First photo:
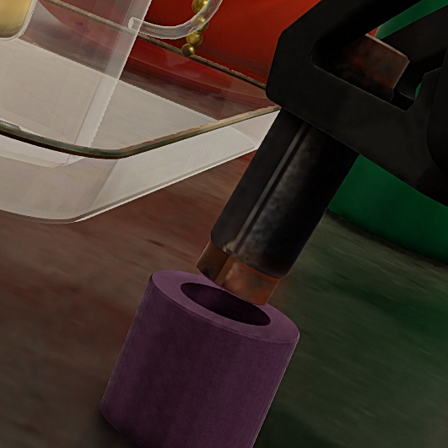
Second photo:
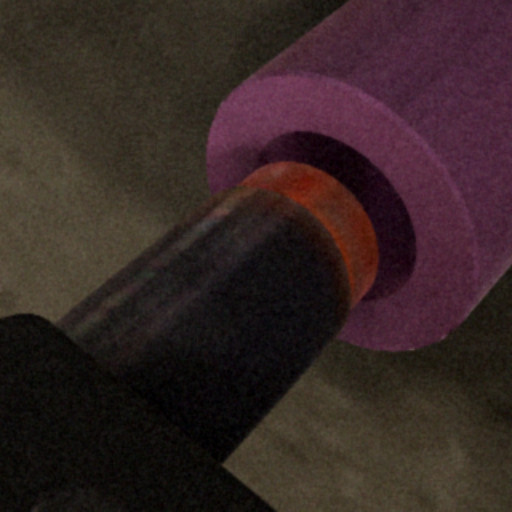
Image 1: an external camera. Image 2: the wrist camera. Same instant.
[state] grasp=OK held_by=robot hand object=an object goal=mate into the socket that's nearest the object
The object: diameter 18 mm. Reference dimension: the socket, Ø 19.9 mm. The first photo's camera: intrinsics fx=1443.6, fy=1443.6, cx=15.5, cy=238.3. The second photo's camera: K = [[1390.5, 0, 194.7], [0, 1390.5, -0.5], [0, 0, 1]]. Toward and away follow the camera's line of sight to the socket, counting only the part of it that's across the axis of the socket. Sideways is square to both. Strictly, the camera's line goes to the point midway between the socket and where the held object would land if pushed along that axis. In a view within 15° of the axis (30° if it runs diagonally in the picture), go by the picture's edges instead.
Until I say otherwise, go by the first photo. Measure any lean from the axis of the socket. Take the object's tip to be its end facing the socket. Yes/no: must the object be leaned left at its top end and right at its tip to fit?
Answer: yes

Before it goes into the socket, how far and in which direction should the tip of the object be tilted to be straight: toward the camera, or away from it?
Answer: 4.9° away from the camera
